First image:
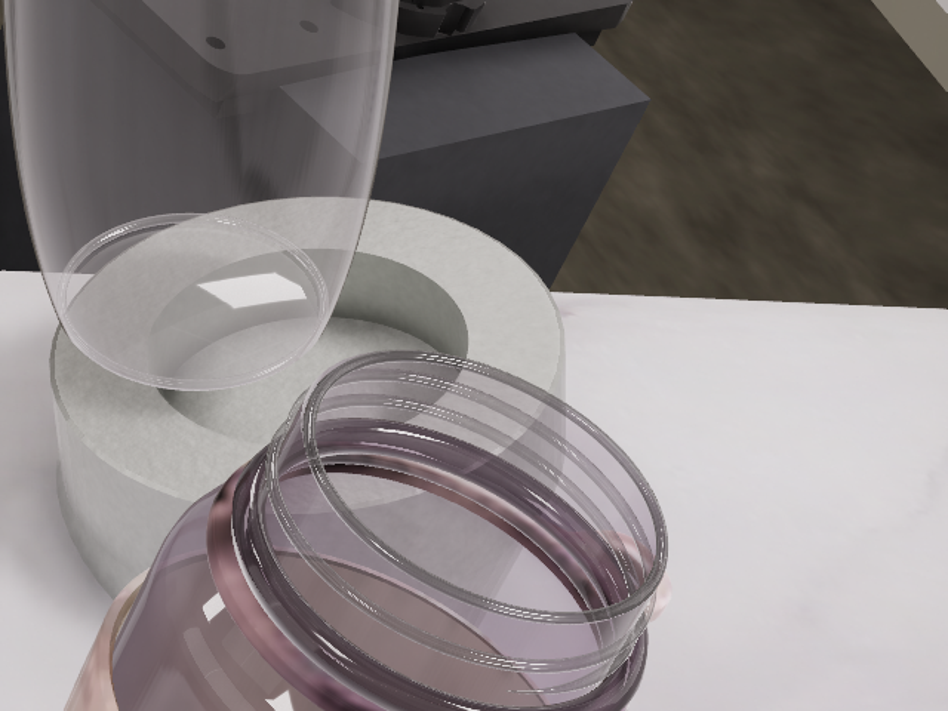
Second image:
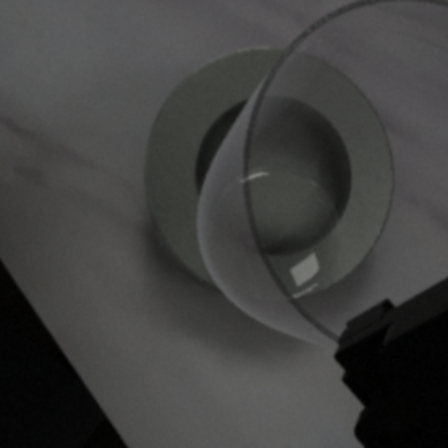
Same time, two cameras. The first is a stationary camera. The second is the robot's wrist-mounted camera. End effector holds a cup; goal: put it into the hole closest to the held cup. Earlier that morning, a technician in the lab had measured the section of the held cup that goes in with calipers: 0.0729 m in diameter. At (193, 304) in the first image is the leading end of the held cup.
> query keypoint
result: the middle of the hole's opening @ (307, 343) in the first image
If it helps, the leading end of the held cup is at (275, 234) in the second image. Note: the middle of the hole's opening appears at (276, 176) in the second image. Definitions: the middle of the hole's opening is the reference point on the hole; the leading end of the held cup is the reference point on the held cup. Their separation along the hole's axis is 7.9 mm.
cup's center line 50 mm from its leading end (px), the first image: (197, 130)
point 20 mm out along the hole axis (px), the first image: (303, 274)
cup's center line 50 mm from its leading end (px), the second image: (304, 223)
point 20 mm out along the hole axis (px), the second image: (285, 173)
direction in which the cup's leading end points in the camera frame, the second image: [-0.30, 0.03, 0.95]
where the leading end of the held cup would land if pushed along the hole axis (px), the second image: (271, 233)
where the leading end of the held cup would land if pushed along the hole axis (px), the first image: (195, 332)
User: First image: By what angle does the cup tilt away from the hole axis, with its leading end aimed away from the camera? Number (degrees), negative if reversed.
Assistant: 3
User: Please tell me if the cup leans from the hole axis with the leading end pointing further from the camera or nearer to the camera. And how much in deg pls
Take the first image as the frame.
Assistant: further, 3 degrees
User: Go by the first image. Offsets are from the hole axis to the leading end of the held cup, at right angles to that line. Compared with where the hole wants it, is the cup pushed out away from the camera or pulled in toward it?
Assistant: Pushed out
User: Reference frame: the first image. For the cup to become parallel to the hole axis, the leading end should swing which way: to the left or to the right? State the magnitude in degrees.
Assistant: right, 5 degrees
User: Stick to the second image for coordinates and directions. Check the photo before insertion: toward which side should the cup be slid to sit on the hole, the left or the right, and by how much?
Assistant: The right, 2 mm
